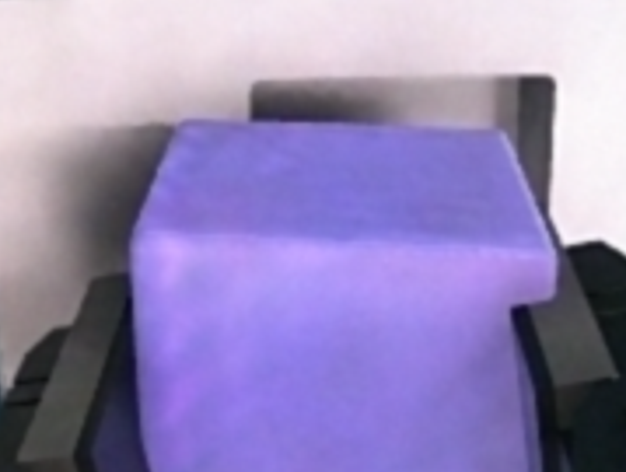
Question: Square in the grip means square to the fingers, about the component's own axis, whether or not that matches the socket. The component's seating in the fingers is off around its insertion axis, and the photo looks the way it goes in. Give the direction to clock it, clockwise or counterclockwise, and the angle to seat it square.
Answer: counterclockwise, 10°
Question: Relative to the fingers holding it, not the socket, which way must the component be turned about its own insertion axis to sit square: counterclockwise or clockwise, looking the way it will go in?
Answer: Counterclockwise
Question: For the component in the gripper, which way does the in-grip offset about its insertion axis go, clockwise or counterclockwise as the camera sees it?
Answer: clockwise
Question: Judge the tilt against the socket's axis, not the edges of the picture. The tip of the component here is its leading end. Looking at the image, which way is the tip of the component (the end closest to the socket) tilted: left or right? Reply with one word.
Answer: right
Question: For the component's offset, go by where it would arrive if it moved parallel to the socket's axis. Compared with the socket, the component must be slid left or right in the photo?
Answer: Right
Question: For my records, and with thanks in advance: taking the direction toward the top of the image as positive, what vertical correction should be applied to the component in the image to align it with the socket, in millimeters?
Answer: +2.6 mm
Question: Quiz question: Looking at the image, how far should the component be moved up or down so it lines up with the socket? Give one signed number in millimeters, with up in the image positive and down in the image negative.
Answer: +2.6 mm
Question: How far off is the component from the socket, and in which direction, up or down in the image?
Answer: 2.6 mm down
